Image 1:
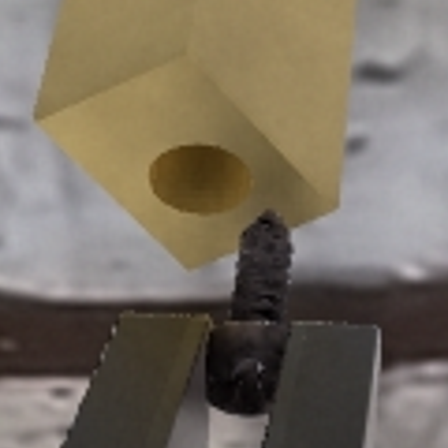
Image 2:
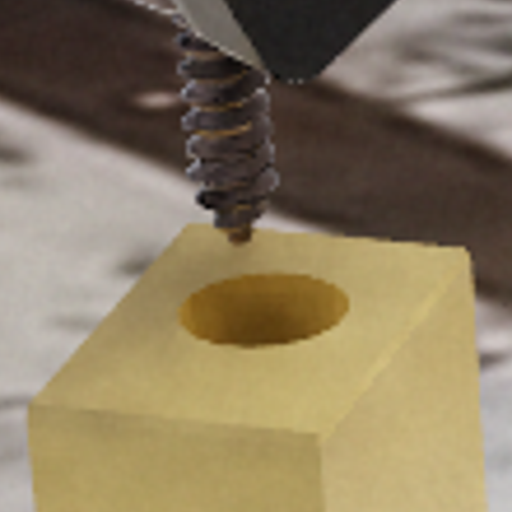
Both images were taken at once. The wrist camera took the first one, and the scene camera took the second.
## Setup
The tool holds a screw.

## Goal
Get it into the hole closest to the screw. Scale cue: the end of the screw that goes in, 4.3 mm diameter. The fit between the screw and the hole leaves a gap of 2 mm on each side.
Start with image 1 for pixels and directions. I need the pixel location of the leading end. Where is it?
(268, 214)
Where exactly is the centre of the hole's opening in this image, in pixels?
(200, 179)
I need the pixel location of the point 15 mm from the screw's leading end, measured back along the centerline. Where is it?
(248, 370)
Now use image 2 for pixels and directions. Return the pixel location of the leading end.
(240, 239)
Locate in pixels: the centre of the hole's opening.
(263, 309)
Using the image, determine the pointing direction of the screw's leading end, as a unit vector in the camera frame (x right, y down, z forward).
[0.04, 0.89, 0.45]
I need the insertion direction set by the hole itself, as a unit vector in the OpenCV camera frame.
[0.04, 0.90, 0.44]
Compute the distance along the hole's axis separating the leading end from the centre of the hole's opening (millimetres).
1.0 mm
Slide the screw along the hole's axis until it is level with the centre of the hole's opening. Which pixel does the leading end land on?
(242, 258)
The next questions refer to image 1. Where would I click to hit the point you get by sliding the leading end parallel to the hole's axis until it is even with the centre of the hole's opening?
(270, 204)
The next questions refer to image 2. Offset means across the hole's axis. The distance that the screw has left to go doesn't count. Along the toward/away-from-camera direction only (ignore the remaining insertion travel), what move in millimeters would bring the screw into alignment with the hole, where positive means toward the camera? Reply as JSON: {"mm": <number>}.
{"mm": 6.0}
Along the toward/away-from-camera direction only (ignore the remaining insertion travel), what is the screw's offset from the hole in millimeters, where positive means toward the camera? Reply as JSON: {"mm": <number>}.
{"mm": -6.0}
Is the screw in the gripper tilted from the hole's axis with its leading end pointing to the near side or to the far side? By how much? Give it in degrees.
far side, 0.5°
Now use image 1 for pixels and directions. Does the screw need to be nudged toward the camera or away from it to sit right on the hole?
Toward it
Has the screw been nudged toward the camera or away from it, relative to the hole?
Away from it
